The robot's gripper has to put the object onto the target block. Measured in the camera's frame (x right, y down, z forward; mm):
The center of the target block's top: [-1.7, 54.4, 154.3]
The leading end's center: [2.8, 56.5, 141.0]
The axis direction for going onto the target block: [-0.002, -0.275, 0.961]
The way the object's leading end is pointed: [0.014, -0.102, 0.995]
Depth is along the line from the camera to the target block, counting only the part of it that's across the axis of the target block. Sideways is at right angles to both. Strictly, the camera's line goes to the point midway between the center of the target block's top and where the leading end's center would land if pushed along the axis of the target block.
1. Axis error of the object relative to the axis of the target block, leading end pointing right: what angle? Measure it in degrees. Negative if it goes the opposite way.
1
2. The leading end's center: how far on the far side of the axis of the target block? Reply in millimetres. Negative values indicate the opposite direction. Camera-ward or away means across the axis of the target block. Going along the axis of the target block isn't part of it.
-2
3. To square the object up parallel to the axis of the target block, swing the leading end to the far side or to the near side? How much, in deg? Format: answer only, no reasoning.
10° to the near side
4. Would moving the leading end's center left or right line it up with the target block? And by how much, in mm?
4 mm left
